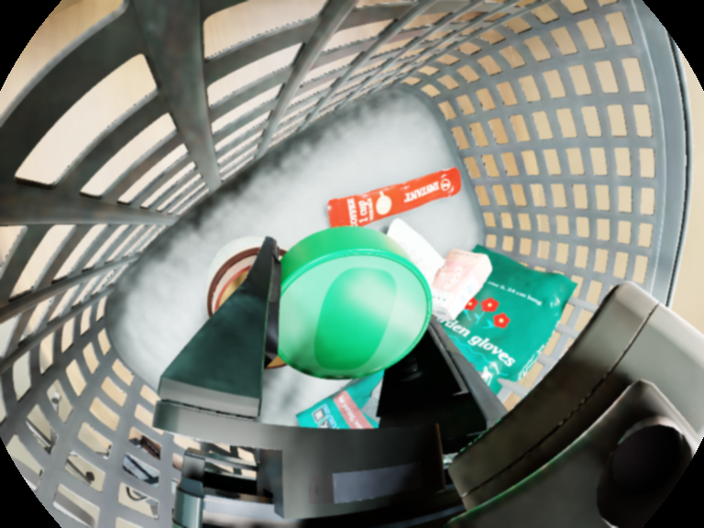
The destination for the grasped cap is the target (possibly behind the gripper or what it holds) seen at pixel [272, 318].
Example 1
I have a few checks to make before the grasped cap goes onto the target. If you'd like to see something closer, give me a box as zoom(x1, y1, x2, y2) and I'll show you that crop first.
zoom(130, 100, 490, 460)
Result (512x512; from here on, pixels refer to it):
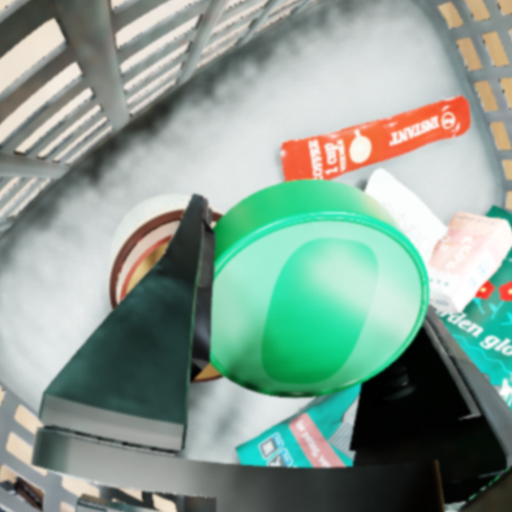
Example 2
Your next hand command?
Swing the grasped cap's rear end 17 degrees right and 15 degrees up in the image, pivoting on its leading end. Move the grasped cap 28.9 mm left and 13.8 mm down in the image. Then guide it straight on.
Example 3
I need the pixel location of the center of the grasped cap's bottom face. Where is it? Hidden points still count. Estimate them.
[304, 280]
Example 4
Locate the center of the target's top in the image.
[202, 311]
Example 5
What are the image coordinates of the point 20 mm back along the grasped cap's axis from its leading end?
[317, 322]
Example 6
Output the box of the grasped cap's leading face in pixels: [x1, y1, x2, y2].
[196, 179, 405, 356]
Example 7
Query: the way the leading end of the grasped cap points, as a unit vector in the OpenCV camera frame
[-0.19, -0.47, 0.86]
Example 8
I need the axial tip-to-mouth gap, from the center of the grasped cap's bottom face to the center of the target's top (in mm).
21.9 mm
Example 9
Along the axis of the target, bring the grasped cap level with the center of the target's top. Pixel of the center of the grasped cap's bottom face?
[277, 262]
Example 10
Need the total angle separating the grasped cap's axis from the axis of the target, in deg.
23 degrees
